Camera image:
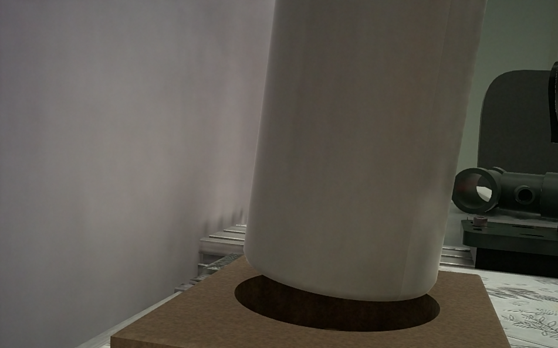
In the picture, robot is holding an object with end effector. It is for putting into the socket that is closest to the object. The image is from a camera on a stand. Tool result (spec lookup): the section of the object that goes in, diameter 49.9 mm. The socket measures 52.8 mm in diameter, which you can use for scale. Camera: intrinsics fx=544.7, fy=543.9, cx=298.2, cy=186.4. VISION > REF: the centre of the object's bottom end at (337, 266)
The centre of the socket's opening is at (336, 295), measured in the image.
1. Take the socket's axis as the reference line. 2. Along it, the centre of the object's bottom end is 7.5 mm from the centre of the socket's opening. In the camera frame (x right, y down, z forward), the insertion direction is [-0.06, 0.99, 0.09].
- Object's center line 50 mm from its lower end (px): (367, 73)
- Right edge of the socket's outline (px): (438, 304)
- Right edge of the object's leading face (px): (433, 282)
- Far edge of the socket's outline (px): (337, 271)
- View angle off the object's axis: 74.1°
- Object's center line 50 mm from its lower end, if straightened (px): (351, 73)
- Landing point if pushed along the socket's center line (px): (336, 294)

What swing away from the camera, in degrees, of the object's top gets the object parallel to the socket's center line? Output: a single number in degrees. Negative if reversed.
2.7

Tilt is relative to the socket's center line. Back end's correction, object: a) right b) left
b

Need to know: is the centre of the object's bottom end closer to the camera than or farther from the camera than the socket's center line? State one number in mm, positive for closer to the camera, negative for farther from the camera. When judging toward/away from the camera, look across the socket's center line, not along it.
-0.6

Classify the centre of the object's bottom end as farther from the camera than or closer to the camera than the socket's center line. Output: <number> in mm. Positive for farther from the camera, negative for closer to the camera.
0.6
